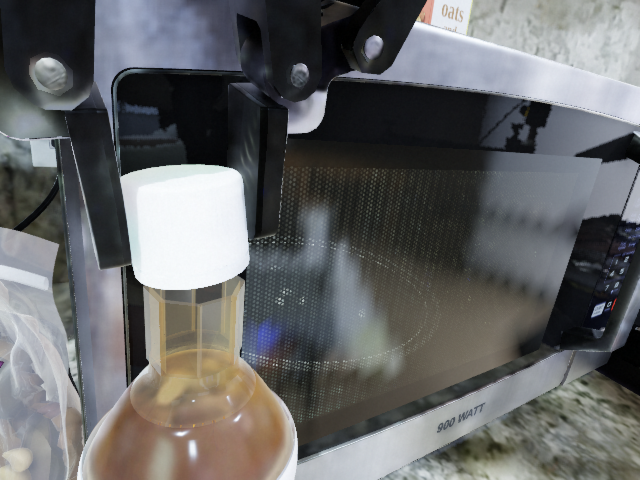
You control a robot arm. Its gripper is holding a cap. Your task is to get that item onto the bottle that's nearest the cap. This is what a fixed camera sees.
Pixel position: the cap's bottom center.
x=194, y=263
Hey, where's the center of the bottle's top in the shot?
x=196, y=283
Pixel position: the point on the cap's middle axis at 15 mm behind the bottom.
x=188, y=211
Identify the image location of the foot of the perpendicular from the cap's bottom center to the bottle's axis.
x=196, y=269
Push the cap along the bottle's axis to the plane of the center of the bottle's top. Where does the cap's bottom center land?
x=194, y=276
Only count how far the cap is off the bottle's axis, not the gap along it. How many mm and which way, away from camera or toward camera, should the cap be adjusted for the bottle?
4 mm toward the camera.
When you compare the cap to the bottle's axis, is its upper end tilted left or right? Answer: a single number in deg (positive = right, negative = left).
-5.9
